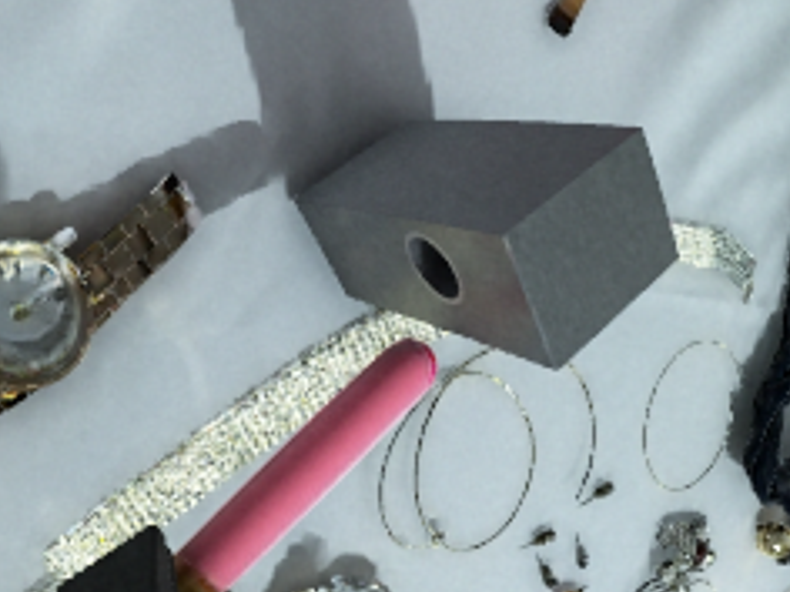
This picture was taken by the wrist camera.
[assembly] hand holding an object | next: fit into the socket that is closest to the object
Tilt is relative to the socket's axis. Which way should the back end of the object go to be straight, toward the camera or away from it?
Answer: Away from the camera, by 8°.
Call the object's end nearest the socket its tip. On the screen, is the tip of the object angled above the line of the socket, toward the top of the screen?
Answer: Yes
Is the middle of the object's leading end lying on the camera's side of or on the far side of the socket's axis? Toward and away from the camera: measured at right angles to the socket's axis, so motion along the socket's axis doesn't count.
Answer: Far side
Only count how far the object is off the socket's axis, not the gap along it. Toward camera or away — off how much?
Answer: 12.0 mm away from the camera.
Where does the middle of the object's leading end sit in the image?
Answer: (427, 349)
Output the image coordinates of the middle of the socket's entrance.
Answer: (433, 268)
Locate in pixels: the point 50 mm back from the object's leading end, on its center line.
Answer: (268, 505)
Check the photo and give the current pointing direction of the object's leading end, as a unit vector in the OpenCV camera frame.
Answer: [0.68, -0.68, 0.28]
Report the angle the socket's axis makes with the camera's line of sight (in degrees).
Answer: 65 deg
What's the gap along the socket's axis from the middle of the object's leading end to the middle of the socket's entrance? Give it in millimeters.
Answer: 8.0 mm
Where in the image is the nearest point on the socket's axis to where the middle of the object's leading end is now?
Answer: (406, 290)
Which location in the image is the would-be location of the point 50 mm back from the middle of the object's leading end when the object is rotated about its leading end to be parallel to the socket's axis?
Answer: (252, 495)
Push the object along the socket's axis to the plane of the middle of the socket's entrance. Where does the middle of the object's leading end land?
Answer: (452, 328)
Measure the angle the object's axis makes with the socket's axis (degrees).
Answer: 9 deg
